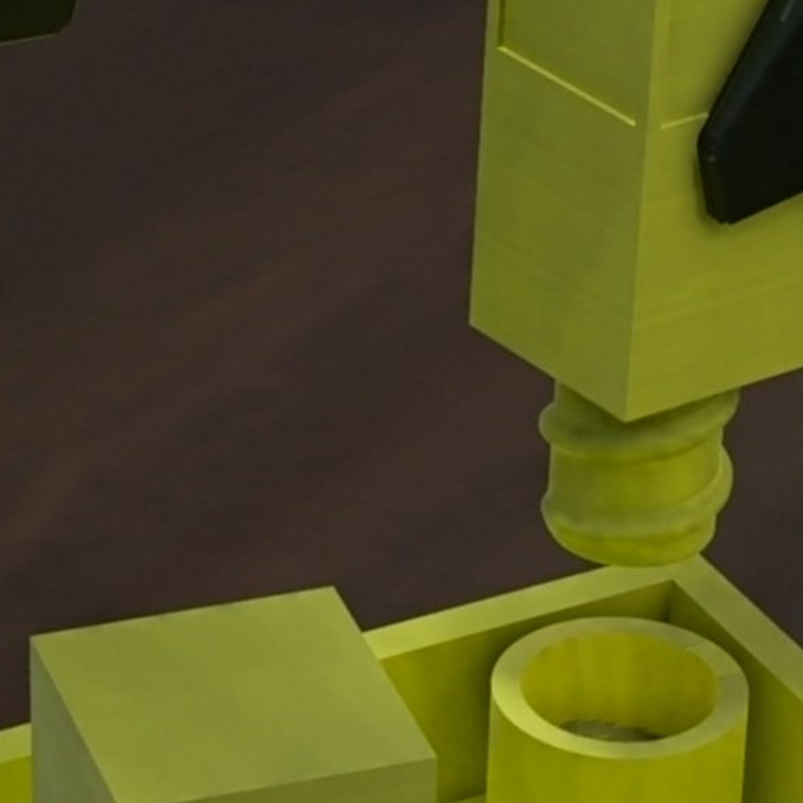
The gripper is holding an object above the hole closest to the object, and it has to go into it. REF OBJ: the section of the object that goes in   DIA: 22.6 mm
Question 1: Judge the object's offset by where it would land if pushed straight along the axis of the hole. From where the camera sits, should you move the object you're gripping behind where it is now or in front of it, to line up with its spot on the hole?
Behind
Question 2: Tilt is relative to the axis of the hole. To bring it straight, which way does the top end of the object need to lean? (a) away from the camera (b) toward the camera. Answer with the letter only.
b
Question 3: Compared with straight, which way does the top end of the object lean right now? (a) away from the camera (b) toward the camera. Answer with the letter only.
a
